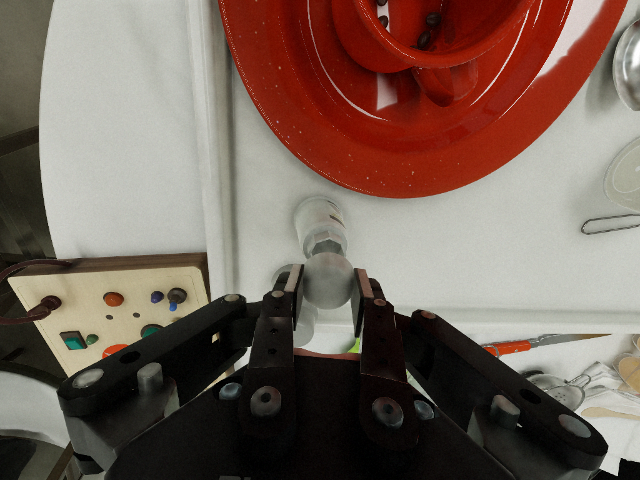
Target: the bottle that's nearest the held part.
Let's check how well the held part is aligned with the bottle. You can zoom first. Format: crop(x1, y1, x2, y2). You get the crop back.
crop(290, 210, 400, 320)
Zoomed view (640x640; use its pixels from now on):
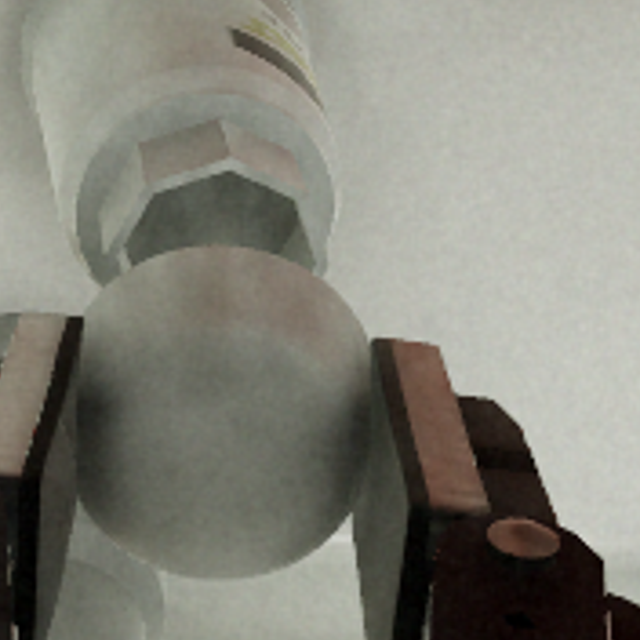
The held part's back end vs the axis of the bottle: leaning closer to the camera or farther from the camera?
closer
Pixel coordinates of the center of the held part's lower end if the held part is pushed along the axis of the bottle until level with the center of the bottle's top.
(194, 273)
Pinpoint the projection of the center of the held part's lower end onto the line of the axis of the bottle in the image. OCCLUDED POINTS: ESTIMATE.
(245, 370)
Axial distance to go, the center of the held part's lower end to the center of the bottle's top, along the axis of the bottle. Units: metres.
0.0233 m
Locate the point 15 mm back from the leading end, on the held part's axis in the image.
(215, 469)
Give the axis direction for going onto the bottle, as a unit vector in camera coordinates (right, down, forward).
[-0.10, -0.43, 0.90]
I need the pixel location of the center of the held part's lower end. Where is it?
(219, 384)
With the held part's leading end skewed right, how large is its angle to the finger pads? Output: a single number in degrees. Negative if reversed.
0
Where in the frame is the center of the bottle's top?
(217, 260)
